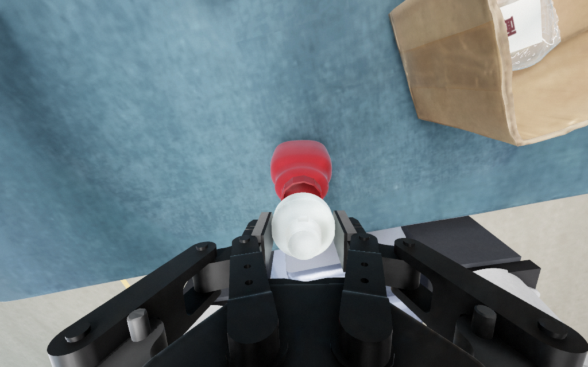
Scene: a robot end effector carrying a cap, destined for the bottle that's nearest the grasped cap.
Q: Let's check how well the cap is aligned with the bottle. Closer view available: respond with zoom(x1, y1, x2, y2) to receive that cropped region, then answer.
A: zoom(210, 140, 360, 290)
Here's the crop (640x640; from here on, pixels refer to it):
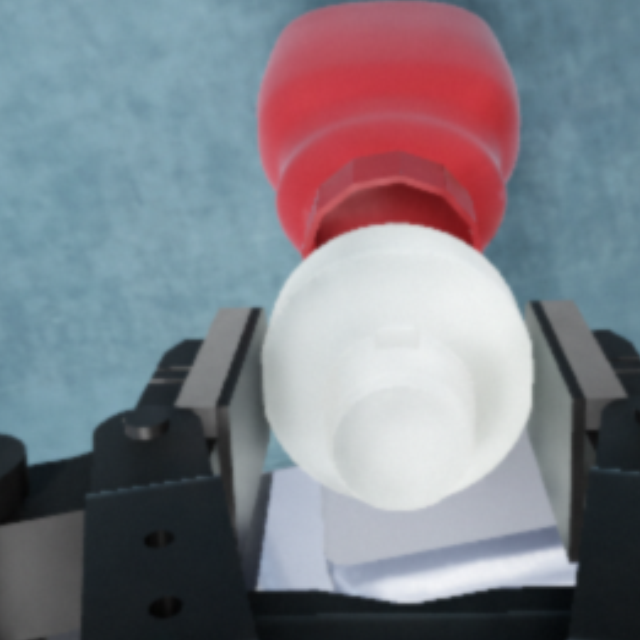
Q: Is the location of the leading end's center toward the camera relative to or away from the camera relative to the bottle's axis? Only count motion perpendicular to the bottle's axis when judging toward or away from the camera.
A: Toward
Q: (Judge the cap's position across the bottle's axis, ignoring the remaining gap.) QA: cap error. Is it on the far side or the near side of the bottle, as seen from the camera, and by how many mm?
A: Near side, 2 mm
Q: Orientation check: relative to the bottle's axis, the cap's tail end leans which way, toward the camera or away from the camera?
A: Toward
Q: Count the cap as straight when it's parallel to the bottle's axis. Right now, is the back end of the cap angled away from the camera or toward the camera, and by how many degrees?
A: Toward the camera, 10.2 degrees
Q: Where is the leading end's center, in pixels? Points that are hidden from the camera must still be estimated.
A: (395, 344)
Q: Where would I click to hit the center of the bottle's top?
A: (393, 259)
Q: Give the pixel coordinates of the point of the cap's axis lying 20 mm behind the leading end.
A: (398, 397)
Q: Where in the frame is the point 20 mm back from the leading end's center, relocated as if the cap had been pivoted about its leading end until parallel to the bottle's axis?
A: (397, 418)
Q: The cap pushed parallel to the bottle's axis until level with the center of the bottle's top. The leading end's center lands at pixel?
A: (392, 250)
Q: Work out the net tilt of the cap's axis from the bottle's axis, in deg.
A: 10.2
